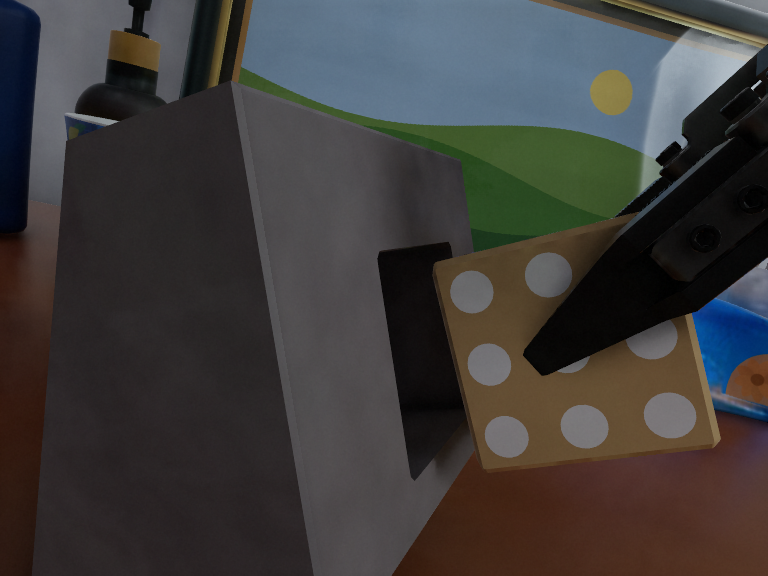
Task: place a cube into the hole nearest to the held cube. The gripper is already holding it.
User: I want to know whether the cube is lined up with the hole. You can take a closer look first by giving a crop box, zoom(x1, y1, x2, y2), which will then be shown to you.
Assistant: zoom(180, 180, 570, 570)
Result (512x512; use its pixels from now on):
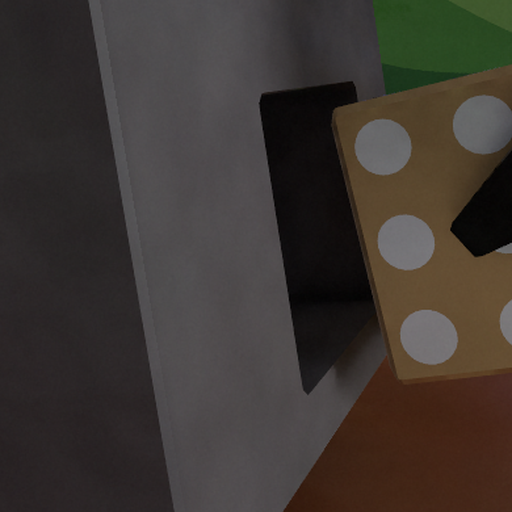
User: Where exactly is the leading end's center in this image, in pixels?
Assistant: [379, 221]
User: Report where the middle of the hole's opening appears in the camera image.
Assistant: [333, 214]
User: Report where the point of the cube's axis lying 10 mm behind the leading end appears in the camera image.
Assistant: [424, 212]
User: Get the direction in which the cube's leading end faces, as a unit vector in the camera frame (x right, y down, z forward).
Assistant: [-0.92, 0.22, 0.31]
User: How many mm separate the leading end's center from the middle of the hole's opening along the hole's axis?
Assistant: 5.5 mm
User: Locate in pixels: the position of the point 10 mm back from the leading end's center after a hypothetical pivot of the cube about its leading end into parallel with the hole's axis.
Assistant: [424, 218]
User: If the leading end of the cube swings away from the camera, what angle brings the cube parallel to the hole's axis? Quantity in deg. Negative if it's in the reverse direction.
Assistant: +7
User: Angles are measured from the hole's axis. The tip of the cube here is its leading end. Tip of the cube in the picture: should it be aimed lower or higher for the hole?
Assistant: higher
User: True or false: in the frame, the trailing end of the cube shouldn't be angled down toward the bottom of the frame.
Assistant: False
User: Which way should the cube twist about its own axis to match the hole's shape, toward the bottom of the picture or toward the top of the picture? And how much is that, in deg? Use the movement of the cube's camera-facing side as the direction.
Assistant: 0 degrees
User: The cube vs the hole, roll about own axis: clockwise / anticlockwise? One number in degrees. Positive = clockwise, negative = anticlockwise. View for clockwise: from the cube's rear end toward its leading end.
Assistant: 0
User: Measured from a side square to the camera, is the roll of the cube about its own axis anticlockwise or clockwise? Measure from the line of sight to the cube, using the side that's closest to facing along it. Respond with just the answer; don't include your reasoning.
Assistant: Anticlockwise
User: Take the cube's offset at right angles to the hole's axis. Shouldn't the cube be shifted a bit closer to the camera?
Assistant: Yes
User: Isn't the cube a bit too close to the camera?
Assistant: No
